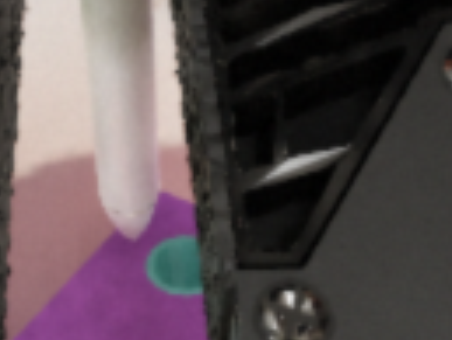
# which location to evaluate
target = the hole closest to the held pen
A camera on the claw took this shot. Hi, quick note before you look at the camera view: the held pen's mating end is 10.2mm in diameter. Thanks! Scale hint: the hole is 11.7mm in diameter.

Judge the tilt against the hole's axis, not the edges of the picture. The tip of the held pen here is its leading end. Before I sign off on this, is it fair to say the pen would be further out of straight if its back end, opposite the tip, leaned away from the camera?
No

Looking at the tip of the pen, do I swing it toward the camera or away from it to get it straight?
Toward

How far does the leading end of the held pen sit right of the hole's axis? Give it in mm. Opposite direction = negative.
-9.0

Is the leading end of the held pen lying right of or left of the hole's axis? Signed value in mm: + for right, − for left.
-9.0

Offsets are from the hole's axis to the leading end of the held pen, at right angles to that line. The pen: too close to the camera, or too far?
Too far

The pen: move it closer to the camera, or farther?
Closer

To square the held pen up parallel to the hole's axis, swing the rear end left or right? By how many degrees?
1° left

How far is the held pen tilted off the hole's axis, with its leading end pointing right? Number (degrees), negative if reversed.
-1

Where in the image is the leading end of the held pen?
[132, 236]

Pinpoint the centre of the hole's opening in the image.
[186, 264]

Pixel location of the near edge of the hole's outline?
[189, 289]

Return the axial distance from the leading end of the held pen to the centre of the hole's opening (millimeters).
5.4

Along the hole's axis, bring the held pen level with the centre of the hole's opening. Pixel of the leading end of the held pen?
[134, 259]

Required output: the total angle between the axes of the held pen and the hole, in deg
21
